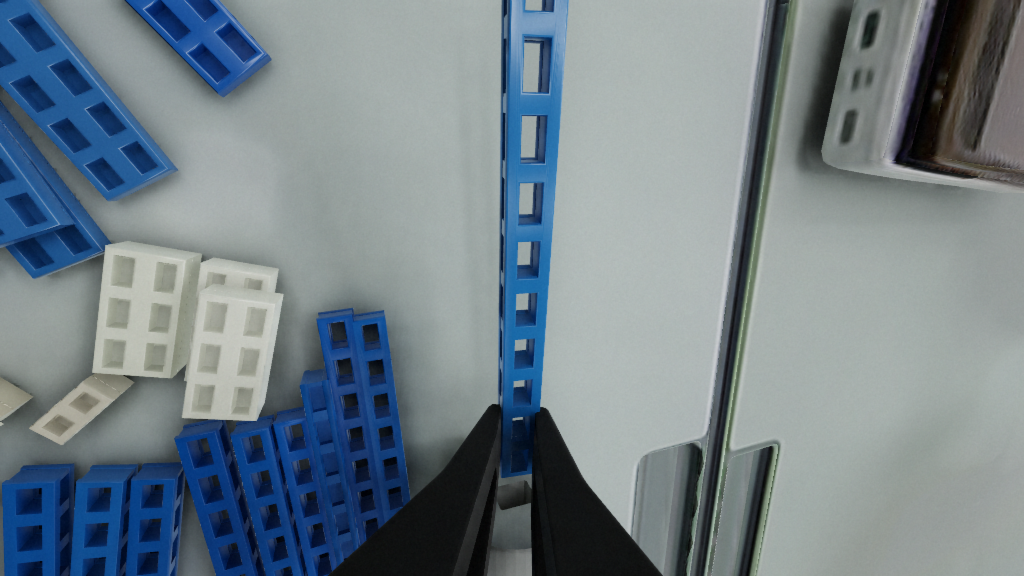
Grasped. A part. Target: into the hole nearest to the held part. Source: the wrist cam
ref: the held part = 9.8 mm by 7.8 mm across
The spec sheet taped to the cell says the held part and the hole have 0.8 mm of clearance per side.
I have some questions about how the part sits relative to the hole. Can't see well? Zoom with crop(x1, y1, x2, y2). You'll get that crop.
crop(390, 296, 670, 576)
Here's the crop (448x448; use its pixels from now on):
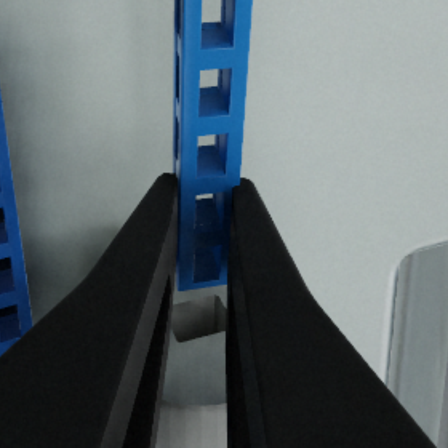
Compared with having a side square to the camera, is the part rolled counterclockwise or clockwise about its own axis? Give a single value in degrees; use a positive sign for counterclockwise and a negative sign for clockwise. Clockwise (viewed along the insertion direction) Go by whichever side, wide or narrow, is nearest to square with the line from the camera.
13
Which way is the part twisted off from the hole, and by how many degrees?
Clockwise, 9°
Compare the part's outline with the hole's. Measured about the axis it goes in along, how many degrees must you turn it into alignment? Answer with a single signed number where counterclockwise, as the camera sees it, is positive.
+9 degrees
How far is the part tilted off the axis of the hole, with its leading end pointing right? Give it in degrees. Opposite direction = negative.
0
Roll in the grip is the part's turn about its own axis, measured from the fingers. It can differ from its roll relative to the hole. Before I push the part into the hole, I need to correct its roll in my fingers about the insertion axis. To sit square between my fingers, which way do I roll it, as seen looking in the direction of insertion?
Clockwise
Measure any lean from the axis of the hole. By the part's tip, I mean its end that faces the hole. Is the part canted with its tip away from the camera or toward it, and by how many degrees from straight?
Tip away from the camera, 13°
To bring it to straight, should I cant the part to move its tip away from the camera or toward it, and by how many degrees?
Tip toward the camera, 13°
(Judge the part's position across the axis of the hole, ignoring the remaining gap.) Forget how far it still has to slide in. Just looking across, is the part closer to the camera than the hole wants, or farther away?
closer
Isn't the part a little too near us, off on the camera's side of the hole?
Yes
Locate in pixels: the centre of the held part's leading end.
(201, 270)
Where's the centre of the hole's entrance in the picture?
(198, 317)
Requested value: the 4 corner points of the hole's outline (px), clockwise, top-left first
(162, 307), (217, 294), (236, 327), (177, 343)
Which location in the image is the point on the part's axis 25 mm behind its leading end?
(206, 160)
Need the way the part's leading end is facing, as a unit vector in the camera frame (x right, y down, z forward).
[-0.02, 0.90, 0.44]
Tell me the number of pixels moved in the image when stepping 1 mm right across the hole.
5.4
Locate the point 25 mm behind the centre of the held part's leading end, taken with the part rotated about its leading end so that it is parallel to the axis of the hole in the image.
(205, 140)
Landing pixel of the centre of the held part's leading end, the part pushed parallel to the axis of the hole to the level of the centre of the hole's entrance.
(200, 329)
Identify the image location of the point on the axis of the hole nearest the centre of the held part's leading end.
(200, 259)
